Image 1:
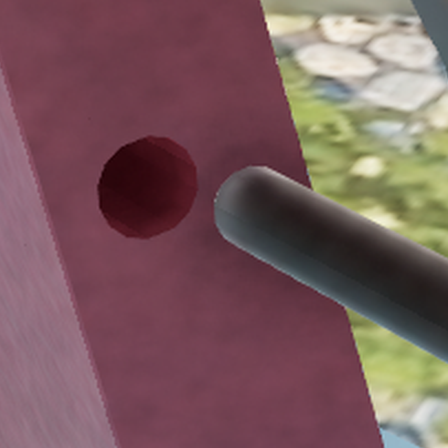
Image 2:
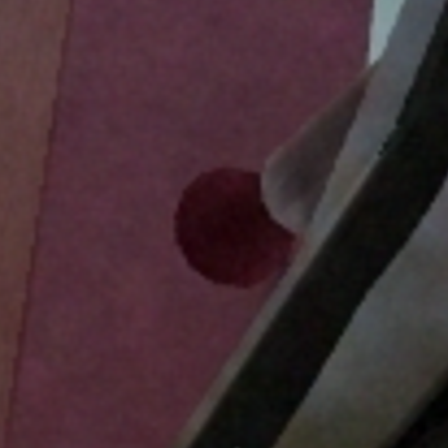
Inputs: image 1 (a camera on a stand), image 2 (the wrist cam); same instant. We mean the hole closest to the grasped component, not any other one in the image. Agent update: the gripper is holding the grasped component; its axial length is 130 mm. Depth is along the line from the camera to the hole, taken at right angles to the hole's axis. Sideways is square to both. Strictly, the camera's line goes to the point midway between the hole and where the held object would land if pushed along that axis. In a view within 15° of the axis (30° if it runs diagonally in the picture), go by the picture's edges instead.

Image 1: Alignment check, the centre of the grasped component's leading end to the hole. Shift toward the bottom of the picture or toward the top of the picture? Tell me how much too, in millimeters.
down, 3 mm
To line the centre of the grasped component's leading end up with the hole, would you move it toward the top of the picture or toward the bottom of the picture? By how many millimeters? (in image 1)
down, 3 mm
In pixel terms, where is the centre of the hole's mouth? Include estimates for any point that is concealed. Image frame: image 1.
(147, 187)
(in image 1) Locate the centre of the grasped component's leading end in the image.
(243, 202)
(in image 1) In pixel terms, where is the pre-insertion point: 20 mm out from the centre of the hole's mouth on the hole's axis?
(252, 248)
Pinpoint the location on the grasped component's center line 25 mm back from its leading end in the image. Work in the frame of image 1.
(399, 289)
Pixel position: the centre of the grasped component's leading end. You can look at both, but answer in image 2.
(299, 193)
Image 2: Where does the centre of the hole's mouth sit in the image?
(234, 226)
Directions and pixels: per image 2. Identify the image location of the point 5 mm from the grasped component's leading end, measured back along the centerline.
(326, 171)
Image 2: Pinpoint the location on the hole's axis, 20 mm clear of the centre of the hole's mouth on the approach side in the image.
(341, 147)
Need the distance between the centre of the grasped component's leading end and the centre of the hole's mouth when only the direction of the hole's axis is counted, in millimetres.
17 mm
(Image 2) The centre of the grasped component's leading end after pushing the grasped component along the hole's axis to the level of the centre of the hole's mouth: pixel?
(210, 258)
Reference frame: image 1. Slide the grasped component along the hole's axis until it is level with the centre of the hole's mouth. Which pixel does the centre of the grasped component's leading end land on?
(155, 152)
